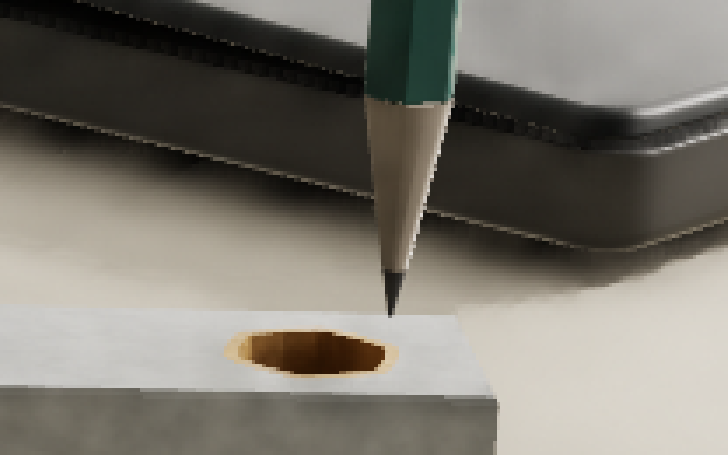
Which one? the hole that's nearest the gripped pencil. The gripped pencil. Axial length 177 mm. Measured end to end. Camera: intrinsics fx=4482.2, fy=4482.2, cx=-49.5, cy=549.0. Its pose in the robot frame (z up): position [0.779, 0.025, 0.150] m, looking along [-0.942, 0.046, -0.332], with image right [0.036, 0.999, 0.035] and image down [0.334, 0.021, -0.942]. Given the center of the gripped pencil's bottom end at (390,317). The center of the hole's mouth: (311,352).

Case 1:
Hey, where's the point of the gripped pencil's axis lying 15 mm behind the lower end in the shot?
(405,132)
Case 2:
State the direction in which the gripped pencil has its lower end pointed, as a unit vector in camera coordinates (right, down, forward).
[-0.05, 0.94, 0.33]
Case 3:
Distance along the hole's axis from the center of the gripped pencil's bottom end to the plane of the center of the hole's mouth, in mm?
4.3 mm
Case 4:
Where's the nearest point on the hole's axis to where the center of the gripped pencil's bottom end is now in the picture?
(315,300)
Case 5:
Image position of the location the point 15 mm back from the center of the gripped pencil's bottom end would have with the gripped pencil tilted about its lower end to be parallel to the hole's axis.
(403,132)
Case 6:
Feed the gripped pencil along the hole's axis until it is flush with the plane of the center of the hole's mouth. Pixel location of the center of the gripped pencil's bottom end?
(386,369)
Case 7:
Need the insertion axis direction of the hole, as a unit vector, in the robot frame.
[0.00, 0.00, -1.00]
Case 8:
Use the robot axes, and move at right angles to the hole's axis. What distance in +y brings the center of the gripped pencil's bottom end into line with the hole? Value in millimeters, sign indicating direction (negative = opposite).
-5.5
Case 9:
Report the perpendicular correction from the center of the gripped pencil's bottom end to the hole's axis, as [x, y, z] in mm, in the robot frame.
[-4.1, -5.5, 0.0]
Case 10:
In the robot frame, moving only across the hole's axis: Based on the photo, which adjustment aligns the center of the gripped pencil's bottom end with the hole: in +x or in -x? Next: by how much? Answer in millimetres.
-x, 4.1 mm
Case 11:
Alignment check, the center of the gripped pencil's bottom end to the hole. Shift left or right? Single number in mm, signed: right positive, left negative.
-6.1
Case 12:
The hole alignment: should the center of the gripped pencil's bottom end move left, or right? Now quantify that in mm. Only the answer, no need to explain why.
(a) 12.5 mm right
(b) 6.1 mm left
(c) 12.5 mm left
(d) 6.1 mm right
b
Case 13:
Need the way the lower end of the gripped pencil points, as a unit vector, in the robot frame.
[0.00, -0.01, -1.00]
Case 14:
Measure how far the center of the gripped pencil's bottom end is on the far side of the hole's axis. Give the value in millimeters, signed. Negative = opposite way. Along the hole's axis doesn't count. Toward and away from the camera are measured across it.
-3.3
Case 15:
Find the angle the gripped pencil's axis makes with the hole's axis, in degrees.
1°
